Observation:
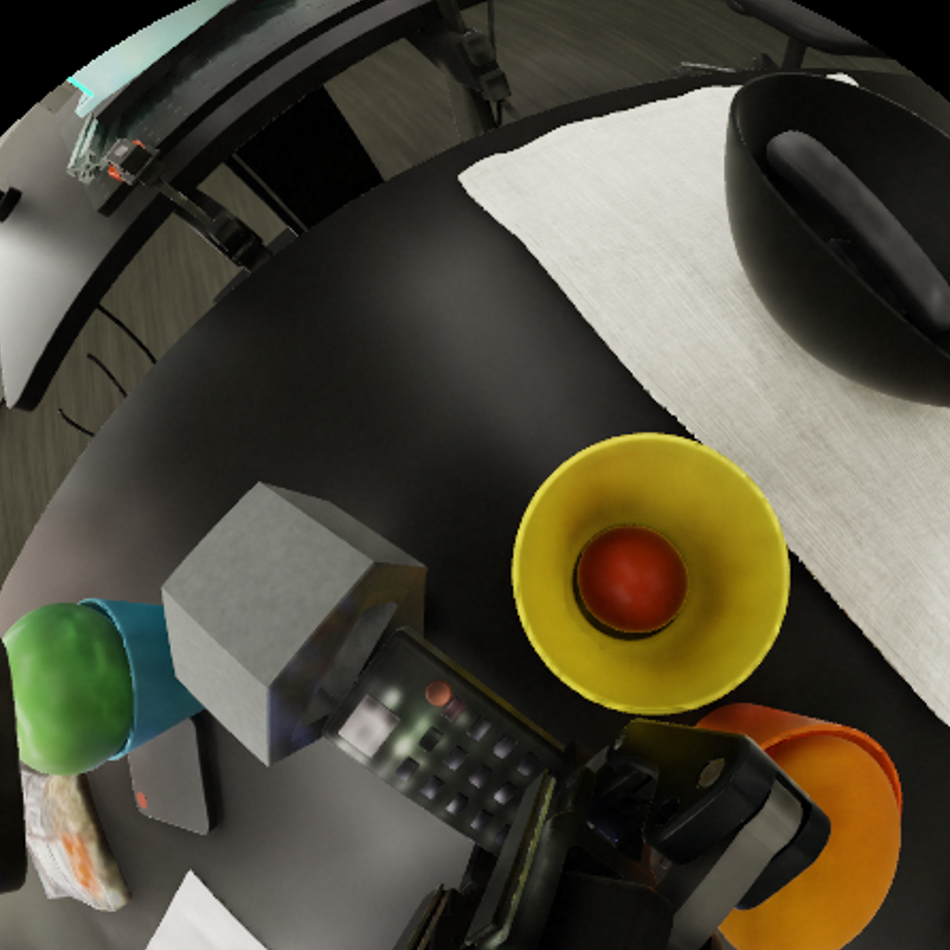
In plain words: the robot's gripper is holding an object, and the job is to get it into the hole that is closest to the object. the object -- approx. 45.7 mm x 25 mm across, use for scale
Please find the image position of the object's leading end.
(361, 675)
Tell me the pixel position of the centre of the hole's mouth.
(349, 664)
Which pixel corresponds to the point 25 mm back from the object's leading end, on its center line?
(419, 720)
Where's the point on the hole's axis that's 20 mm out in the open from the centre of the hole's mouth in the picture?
(396, 700)
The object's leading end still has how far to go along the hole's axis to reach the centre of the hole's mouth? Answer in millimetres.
4 mm
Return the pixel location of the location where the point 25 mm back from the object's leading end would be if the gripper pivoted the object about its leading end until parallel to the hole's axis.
(419, 719)
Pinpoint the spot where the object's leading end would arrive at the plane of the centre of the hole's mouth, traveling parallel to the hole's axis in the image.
(353, 669)
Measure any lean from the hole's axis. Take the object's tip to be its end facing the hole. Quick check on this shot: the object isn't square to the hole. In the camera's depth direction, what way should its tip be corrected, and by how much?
Away from the camera, 14°
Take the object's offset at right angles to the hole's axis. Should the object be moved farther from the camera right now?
No
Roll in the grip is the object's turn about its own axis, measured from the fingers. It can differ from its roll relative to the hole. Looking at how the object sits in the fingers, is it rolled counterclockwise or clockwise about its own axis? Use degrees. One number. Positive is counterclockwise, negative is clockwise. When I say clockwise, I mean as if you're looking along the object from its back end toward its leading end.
-12
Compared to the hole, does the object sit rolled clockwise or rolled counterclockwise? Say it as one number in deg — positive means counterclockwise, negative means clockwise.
-12
